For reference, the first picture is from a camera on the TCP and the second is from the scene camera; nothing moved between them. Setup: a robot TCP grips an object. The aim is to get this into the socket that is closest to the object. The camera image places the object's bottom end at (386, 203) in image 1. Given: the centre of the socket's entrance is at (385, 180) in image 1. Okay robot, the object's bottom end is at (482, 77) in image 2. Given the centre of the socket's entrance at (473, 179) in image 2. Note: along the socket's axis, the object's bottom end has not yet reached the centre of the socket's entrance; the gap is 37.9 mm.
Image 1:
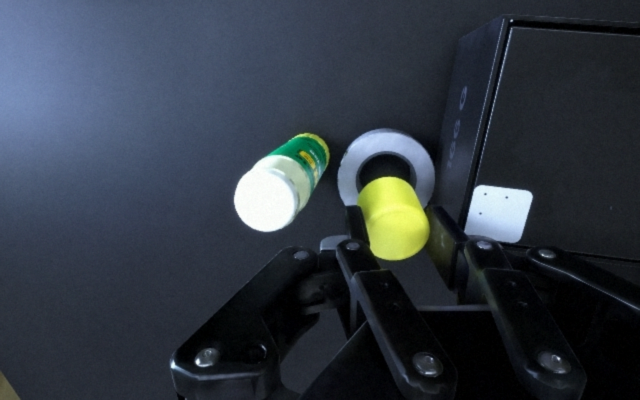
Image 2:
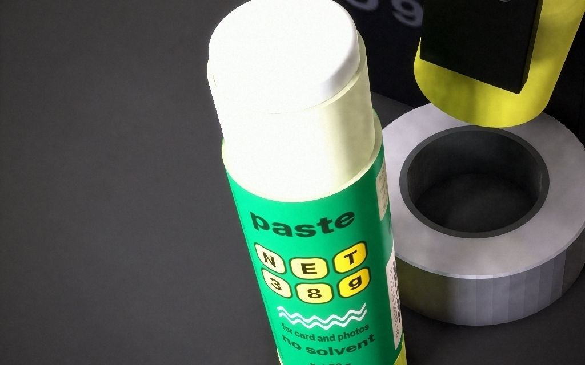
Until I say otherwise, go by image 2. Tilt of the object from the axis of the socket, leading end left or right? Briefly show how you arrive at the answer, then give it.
Leading end at (482, 77)
10 mm back along its center line: (493, 43)
If it were straight, that would be at (482, 44)
The difference has a component of 11.0 px right
At about 4.75 px/mm, that's 11.0 / 4.75 = 2.3 mm
Its rear end leans asin(2.3 / 10) = 13° that way, so its leading end points left
=> left
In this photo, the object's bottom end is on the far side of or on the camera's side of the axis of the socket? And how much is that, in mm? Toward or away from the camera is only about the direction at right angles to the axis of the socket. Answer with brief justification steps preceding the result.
Image 2: leading end at (482, 77), socket at (473, 179)
Image 1: leading end at (386, 203), socket at (385, 180)
Let g be the gap along the axis, d the offset away from image 2's camera, and s the offset to the right in image 2
s ≈ 2.0 mm
In image 2 it looks 22.6 mm out along the axis: 0.64 g + 0.77 d = 22.6
In image 1 it looks -1.9 mm across the axis (right is positive): 0.99 d + 0.16 s = -1.9
Solving: g = 38.0 mm, d = -2.2 mm
=> 2.2 mm to the camera's side
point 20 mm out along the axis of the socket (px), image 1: (387, 189)
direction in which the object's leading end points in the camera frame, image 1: [0.01, -0.48, 0.88]
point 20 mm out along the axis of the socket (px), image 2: (473, 125)
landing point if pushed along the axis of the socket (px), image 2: (481, 186)
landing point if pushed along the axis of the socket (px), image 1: (383, 185)
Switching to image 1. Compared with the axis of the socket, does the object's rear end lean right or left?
right
